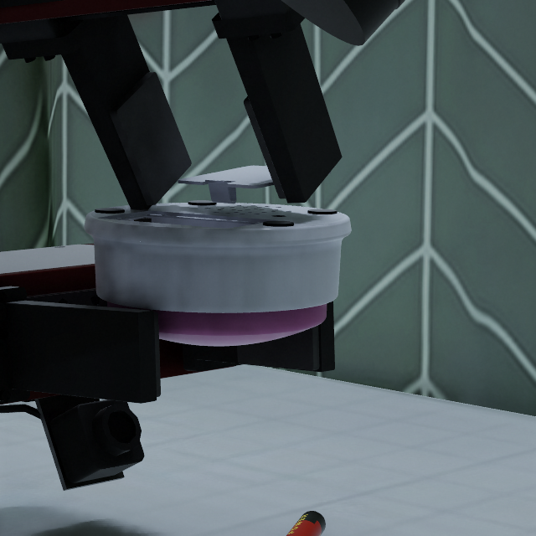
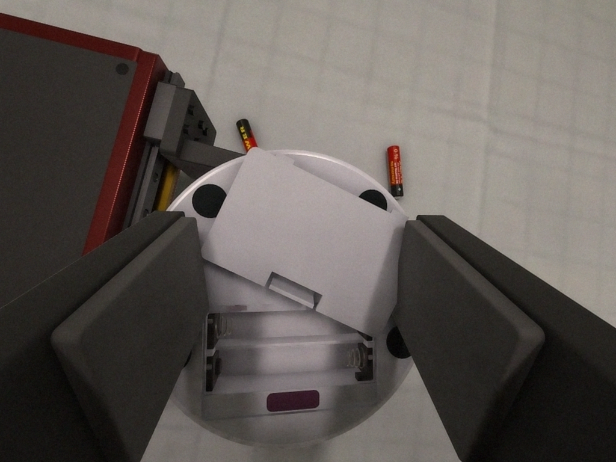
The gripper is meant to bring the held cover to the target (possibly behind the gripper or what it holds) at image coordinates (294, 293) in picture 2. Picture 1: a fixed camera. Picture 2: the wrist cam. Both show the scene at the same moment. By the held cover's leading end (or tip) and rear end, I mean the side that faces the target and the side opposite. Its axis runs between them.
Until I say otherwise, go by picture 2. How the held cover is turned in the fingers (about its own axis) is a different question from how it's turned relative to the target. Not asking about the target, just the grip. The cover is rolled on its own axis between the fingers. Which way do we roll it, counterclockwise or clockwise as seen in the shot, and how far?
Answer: Counterclockwise, 25°
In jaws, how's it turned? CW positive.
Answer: +25°
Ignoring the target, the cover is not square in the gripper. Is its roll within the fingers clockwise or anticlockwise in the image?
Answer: Clockwise
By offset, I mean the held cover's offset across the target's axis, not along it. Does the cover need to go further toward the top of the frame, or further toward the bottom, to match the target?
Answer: Further toward the bottom
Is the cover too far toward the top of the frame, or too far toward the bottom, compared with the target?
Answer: Too far toward the top
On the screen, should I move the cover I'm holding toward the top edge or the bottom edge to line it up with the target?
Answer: bottom
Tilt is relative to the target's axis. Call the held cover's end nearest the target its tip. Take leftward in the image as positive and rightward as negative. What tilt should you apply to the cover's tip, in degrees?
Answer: 6°
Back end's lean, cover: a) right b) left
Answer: b
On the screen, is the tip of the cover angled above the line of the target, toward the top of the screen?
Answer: Yes
